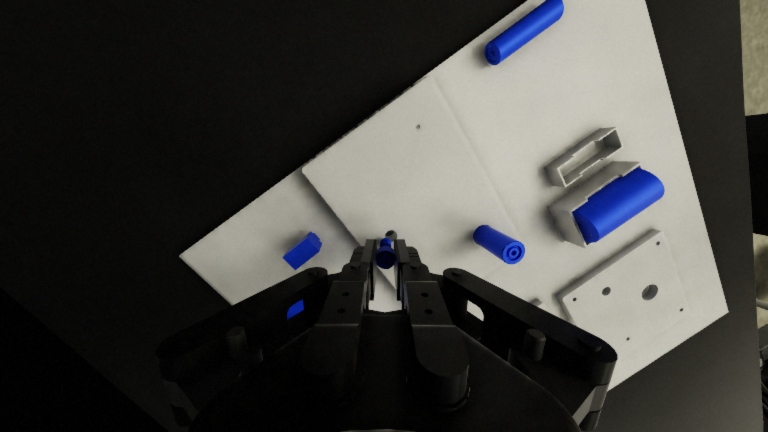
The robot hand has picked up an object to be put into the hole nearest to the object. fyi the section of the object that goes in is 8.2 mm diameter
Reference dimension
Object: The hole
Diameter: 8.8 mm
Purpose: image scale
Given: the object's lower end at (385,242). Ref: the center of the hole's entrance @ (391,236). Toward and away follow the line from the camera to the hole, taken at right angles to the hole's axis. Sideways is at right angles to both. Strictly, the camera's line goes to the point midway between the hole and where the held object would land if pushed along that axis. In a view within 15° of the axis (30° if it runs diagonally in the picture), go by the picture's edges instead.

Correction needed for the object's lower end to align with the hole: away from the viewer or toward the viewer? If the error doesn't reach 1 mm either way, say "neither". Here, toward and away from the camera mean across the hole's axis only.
Toward

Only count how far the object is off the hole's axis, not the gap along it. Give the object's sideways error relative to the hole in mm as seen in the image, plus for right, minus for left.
-5.7 mm

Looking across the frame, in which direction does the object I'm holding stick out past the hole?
To the left.

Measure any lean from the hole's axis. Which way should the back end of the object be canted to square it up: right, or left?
It should be canted right.

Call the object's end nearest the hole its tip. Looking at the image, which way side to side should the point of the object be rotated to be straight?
Left
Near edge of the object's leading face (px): (383,238)
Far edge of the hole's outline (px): (393,241)
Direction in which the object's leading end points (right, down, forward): [0.01, -0.27, 0.96]
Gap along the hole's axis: 0.7 mm
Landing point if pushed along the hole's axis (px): (385,242)
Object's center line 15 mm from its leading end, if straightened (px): (388,250)
